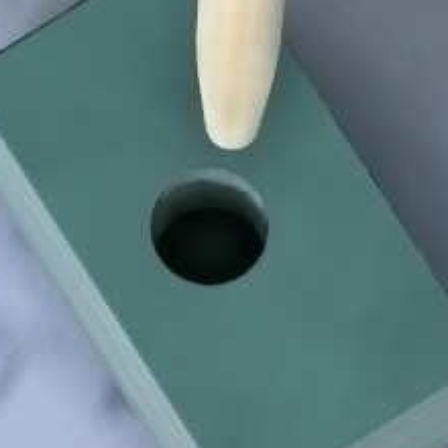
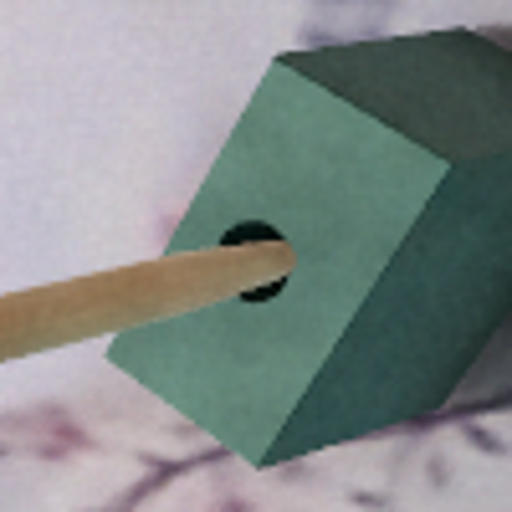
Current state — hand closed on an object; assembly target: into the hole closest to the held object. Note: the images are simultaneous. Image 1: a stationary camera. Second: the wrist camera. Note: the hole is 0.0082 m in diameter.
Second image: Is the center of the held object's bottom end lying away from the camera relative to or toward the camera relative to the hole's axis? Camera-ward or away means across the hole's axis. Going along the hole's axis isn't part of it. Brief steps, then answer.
Leading end at (281, 258), hole at (252, 261)
Gap along the axis ≈ 5.8 mm
Pushed straight in, it lands at (312, 250)
Its miss has a component of 60.8 px toward the camera
Scale that way ≈ 9.7 px/mm
Offset = 60.8 / 9.7 = 6.3 mm
Answer: Toward

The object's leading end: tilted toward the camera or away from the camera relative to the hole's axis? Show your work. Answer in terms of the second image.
If it were straight, the object would be seen about 30° from end-on
It's seen about 25° from end-on
Its back end leans 30 - 25 = 5° toward the camera, so its leading end points away from the camera
Answer: Away
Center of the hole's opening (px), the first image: (209, 226)
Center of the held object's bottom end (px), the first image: (232, 126)
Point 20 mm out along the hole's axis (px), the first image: (208, 179)
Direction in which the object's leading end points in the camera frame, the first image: [0.02, 0.25, 0.97]
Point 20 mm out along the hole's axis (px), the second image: (139, 289)
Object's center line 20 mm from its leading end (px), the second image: (180, 283)
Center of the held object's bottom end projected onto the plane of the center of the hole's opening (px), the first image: (232, 141)
